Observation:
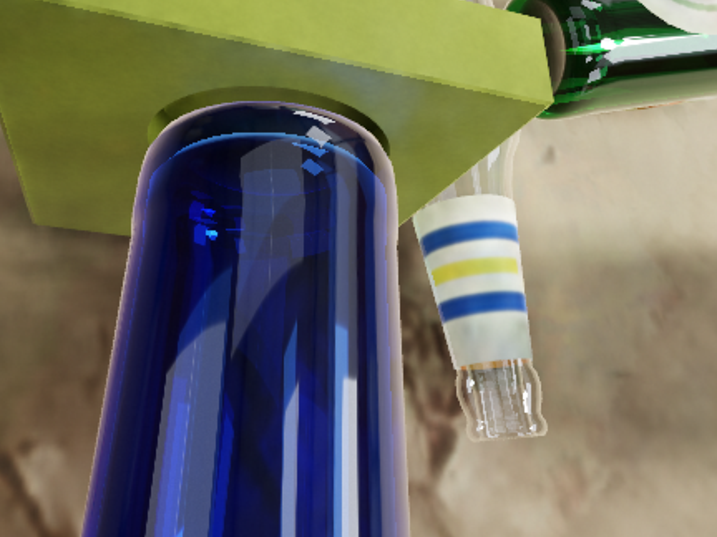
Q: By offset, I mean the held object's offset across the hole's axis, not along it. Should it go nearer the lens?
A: No

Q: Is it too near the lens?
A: Yes

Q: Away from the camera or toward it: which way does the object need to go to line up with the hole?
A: away
